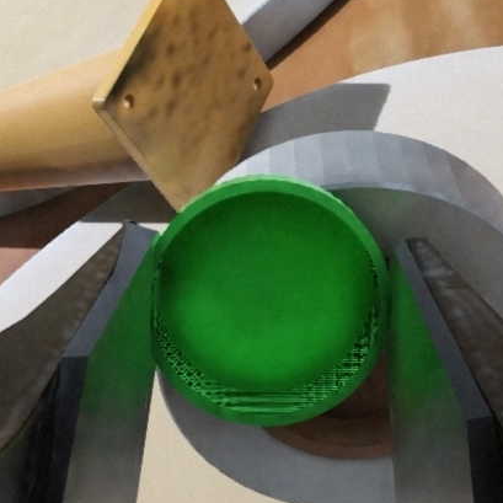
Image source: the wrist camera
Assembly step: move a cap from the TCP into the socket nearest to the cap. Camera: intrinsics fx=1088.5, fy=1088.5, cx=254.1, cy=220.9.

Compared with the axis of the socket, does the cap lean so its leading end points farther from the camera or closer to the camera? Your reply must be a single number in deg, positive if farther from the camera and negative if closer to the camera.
20
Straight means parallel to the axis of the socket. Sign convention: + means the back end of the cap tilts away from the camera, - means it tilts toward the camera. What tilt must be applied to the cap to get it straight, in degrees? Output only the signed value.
+20
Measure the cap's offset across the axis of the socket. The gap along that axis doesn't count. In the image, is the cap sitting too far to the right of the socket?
No
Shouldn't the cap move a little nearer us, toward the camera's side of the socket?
No
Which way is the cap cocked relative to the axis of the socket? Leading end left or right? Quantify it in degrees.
Left, 2°
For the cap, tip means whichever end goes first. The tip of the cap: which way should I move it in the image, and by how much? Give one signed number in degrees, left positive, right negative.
-2°
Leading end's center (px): [264, 286]
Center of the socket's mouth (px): [356, 363]
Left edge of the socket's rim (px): [247, 371]
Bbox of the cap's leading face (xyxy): [150, 172, 379, 396]
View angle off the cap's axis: 12°
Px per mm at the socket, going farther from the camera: 5.3
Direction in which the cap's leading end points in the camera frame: [-0.01, -0.15, 0.99]
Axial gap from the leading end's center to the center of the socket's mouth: 5.4 mm
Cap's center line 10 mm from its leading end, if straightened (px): [265, 326]
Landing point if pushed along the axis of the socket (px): [264, 266]
